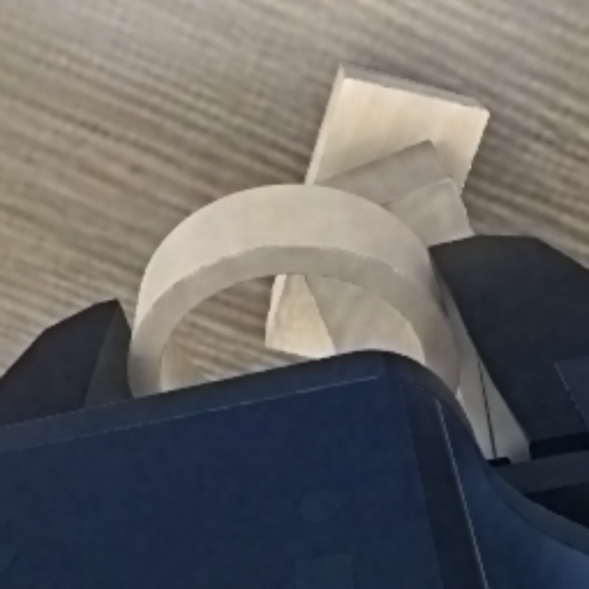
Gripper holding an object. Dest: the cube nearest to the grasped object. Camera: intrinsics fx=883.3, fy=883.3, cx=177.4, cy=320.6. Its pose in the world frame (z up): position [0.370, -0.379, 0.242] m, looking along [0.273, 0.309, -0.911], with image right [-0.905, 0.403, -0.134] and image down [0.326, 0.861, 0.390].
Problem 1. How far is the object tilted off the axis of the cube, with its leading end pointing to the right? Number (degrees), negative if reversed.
-1
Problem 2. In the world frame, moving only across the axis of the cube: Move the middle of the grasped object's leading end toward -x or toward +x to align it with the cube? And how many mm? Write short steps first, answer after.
Move to the right ≈ 17.1 mm, along [-0.97, 0.24, 0.00]
Move further from the camera ≈ 9.0 mm, along [0.24, 0.97, 0.00]
x: 17.1 × -0.97 + 9.0 × 0.24 = -14.4 mm
Answer: -x, 14.4 mm
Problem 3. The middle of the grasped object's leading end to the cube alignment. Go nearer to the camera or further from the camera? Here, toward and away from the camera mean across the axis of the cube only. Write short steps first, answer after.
Leading end at (287, 314), cube at (396, 281)
Gap along the axis ≈ 31.2 mm
Pushed straight on, it lands at (291, 244)
Its miss has a component of 49.3 px nearer to the camera
Scale that way ≈ 5.46 px/mm
Offset = 49.3 / 5.46 = 9.0 mm
Answer: Further
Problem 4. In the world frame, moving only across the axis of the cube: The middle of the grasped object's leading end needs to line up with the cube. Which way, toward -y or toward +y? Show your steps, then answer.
Move to the right ≈ 17.1 mm, along [-0.97, 0.24, 0.00]
Move further from the camera ≈ 9.0 mm, along [0.24, 0.97, 0.00]
y: 17.1 × 0.24 + 9.0 × 0.97 = 12.8 mm
Answer: +y
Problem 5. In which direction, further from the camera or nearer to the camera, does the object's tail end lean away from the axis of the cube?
Further
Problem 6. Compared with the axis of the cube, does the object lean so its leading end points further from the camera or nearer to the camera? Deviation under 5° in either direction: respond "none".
Nearer
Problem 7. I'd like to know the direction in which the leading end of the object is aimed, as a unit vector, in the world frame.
[-0.03, -0.23, -0.97]
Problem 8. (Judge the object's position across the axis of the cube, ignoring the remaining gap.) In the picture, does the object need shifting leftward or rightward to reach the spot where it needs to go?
It needs shifting rightward.
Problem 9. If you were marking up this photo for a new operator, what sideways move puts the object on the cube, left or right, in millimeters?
Right, 17.1 mm
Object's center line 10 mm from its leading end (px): (289, 358)
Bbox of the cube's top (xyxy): [285, 173, 507, 378]
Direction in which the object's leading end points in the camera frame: [0.06, -0.59, 0.80]
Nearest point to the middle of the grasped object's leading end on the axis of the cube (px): (416, 359)
